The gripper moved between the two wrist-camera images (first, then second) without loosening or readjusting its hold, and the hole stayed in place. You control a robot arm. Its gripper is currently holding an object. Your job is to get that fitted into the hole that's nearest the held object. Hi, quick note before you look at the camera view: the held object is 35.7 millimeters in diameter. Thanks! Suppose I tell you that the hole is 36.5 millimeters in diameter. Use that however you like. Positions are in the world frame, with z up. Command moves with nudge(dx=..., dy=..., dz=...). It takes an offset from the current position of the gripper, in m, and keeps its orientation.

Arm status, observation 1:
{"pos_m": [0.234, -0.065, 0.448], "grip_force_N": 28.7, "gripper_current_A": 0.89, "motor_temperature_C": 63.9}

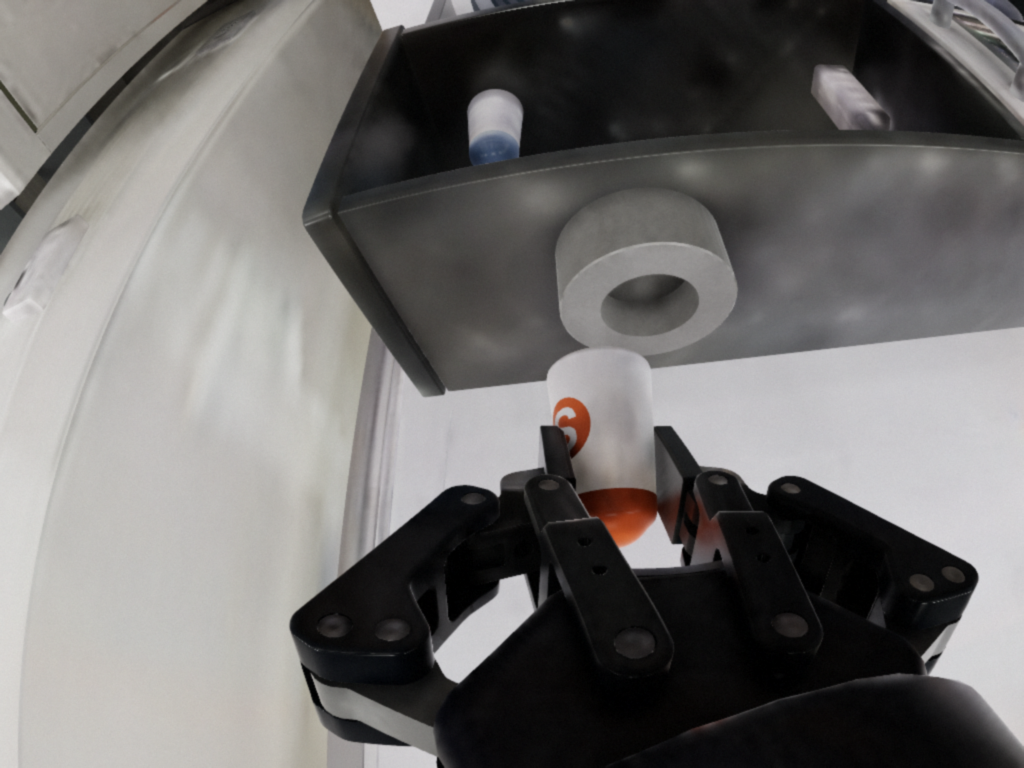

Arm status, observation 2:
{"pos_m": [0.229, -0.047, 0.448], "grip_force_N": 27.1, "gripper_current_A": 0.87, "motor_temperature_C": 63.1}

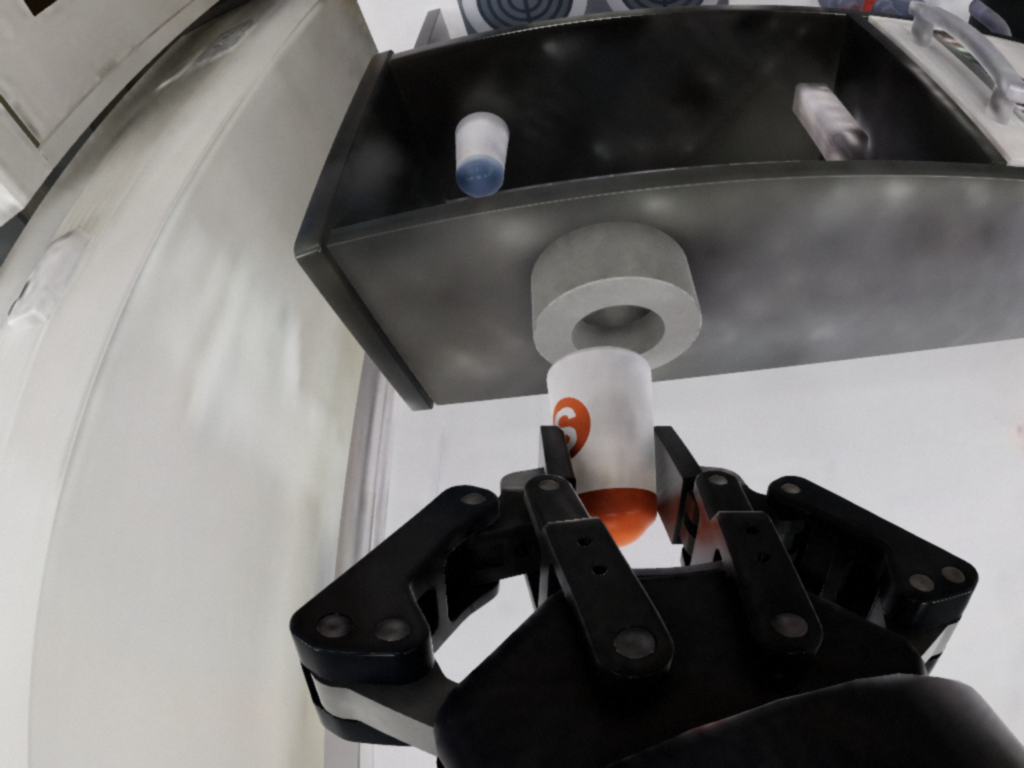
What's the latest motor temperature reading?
63.1 C
